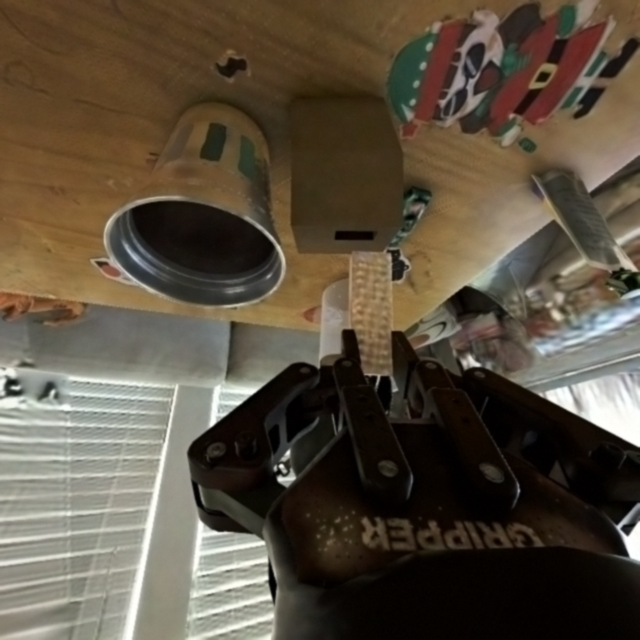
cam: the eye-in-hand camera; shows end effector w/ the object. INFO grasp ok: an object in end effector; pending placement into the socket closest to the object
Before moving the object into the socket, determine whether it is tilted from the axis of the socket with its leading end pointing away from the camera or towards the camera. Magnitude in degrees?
away, 10 degrees
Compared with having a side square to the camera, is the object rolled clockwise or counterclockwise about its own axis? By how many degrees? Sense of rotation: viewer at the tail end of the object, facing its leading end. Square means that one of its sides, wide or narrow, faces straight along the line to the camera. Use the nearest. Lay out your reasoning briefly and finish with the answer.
Across its leading end, its midline runs from [350, 255] to [388, 257]
Square to the camera, that would run from [350, 257] to [389, 255]
So it's rolled about 11° clockwise
Answer: clockwise, 11 degrees
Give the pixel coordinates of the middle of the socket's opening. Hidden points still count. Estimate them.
[355, 235]
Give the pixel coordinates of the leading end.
[369, 256]
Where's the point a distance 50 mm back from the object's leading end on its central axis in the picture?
[369, 333]
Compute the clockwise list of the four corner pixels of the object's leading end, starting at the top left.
[352, 250], [391, 252], [385, 262], [349, 260]
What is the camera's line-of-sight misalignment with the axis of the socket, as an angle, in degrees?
71 degrees
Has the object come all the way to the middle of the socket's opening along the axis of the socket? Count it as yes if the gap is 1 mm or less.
no
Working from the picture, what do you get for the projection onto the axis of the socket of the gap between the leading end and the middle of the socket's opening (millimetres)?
14.4 mm
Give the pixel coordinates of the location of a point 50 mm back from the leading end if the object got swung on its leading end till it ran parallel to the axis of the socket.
[369, 334]
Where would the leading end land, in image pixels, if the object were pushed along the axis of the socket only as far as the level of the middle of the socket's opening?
[369, 234]
